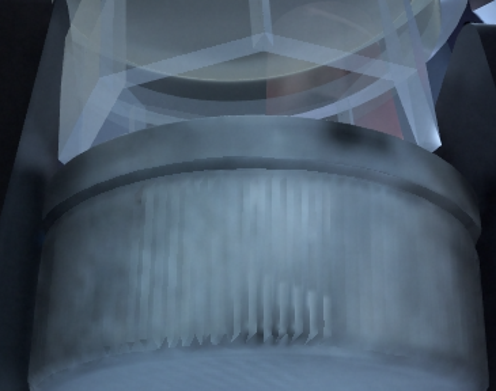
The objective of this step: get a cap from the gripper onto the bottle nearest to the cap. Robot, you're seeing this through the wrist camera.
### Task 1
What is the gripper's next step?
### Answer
Swing the cap's back end 4° to the right, pivoting on its leading end. Move the cap 6.2 mm nearer to the camera. Then push it straight on.
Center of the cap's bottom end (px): (260, 229)
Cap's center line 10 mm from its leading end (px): (259, 377)
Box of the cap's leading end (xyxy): [38, 112, 480, 302]
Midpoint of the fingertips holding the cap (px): (259, 115)
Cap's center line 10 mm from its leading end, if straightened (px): (271, 377)
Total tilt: 4°
